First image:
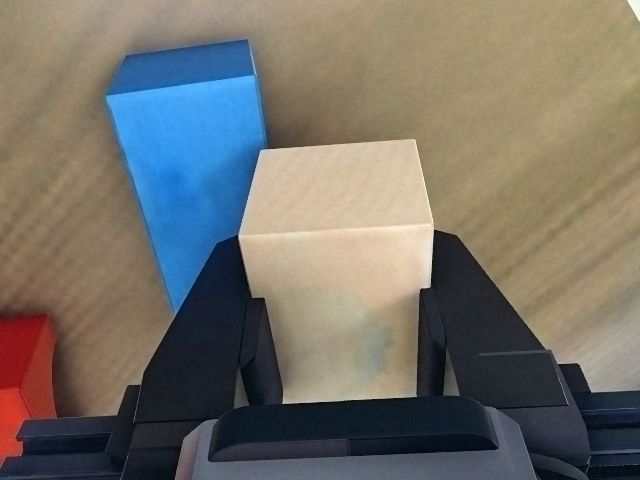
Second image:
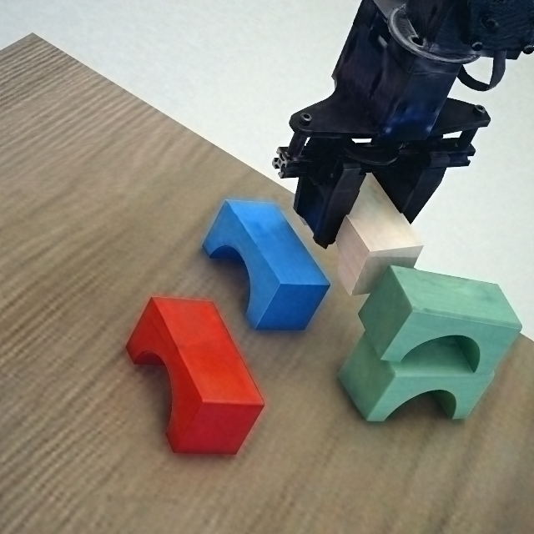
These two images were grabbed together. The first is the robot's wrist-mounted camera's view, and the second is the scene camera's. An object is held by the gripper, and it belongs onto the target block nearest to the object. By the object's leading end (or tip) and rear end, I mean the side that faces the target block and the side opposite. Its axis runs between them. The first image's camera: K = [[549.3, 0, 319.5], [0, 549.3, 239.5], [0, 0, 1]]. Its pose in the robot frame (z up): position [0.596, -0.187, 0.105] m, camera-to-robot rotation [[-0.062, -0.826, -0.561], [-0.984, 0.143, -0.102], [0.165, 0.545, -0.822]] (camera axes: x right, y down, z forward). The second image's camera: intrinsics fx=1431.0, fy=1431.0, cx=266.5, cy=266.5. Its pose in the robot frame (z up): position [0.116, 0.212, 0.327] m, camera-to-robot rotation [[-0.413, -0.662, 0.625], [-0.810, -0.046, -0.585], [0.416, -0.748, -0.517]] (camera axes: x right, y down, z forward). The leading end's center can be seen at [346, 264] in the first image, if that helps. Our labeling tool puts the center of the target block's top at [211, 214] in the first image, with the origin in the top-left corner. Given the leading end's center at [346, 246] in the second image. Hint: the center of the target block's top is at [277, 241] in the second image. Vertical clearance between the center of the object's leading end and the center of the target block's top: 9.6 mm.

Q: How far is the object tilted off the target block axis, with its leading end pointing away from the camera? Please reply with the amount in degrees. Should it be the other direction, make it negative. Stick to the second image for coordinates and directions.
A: 10
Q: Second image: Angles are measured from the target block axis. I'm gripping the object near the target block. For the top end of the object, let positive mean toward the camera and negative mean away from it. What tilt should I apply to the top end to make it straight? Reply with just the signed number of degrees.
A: -10
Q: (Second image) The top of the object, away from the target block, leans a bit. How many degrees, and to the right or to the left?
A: 5° to the left
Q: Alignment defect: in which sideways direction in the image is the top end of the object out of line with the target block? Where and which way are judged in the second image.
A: Left
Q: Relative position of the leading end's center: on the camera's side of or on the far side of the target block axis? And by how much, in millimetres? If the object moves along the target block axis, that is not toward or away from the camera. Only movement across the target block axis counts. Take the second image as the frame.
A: 11.0 mm to the far side
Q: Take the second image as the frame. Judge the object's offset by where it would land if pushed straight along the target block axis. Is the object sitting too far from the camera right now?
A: Yes
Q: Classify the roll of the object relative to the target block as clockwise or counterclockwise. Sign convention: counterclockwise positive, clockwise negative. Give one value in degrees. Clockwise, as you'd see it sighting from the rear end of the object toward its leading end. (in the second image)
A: 0
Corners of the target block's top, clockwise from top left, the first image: [102, 94], [258, 73], [292, 303], [175, 324]
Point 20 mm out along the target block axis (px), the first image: [211, 267]
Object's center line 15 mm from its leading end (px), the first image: [347, 311]
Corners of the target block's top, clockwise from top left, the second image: [224, 198], [275, 201], [332, 285], [280, 283]
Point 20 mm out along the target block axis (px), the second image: [296, 207]
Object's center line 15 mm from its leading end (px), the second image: [357, 222]
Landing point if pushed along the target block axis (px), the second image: [337, 261]
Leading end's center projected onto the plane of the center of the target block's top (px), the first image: [338, 241]
